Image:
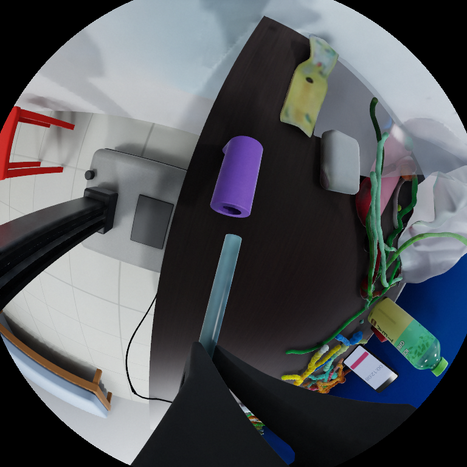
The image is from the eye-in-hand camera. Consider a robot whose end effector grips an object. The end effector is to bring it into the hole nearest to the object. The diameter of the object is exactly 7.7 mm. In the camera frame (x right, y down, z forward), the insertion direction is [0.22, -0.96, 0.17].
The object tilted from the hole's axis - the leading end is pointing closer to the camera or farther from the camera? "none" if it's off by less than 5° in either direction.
farther
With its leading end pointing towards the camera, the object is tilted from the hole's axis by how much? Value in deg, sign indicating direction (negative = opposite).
-9
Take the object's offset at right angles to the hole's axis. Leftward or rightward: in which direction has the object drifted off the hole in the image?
Rightward
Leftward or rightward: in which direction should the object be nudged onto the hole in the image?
Leftward
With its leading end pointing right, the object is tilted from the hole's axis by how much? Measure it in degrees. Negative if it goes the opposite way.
+1
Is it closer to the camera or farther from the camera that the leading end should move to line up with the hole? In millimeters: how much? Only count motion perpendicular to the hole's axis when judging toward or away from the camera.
farther, 2 mm
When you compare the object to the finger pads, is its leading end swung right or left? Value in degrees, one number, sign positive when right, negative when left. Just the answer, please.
0
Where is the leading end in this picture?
(233, 237)
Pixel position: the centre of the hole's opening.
(229, 210)
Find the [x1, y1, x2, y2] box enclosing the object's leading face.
[225, 233, 241, 240]
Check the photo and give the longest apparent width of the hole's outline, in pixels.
24 px
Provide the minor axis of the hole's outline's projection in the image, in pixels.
7 px
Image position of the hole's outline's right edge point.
(241, 213)
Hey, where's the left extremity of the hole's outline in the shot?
(218, 208)
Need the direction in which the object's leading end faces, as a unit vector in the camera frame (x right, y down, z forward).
[0.23, -0.92, 0.33]
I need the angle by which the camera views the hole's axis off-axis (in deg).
73°
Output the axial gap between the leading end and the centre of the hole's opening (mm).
13 mm
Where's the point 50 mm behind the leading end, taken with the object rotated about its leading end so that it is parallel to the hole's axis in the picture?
(210, 338)
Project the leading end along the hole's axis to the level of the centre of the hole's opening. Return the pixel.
(239, 211)
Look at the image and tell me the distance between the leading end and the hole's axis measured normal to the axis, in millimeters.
5 mm
